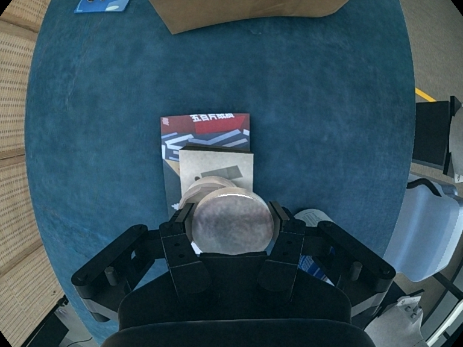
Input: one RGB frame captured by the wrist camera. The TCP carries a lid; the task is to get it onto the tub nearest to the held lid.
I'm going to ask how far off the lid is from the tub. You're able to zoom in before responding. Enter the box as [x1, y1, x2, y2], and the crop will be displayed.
[130, 80, 350, 300]
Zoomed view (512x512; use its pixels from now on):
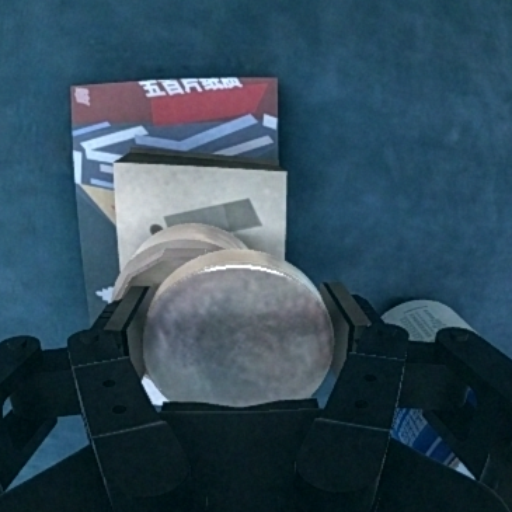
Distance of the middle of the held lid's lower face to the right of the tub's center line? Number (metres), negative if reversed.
0.017
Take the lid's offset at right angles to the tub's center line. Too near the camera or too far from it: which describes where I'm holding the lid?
Too near the camera.
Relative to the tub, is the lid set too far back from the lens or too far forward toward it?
Too far forward toward the lens, 3 mm.
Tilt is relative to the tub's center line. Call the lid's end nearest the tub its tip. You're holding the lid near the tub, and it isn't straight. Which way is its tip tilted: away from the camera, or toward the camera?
toward
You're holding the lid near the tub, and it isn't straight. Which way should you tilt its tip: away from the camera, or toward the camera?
away
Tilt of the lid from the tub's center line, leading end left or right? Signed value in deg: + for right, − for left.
-1
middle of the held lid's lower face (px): (237, 333)
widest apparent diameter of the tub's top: 155 px
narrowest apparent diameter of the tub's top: 135 px
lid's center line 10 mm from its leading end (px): (237, 349)
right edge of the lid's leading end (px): (325, 341)
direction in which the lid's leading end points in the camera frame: [-0.01, -0.26, 0.97]
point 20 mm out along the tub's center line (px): (177, 358)
